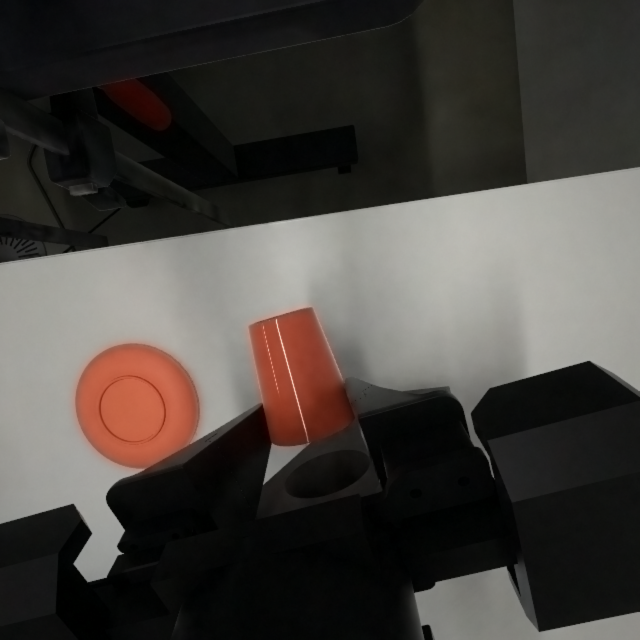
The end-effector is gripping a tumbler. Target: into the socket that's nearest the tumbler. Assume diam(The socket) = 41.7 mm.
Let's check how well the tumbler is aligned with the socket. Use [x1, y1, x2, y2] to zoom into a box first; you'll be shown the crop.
[160, 270, 490, 600]
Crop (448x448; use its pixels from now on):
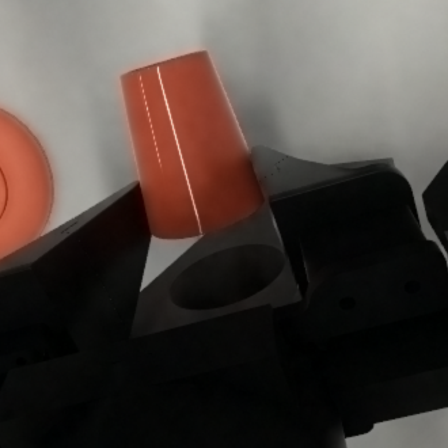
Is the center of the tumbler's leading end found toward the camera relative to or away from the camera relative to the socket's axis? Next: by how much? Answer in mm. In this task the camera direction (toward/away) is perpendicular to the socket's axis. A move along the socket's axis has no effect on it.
toward, 2 mm
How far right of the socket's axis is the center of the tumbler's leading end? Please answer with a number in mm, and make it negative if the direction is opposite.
0
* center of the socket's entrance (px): [226, 274]
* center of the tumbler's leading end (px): [208, 211]
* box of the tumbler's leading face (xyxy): [150, 188, 266, 240]
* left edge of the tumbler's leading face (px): [150, 231]
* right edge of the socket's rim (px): [283, 254]
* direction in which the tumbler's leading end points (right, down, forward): [0.28, 0.96, 0.06]
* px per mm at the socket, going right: 2.9
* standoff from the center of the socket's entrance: 24 mm
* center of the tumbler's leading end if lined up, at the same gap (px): [206, 210]
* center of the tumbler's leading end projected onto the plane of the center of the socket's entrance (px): [228, 276]
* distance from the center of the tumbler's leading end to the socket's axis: 2 mm
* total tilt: 1°
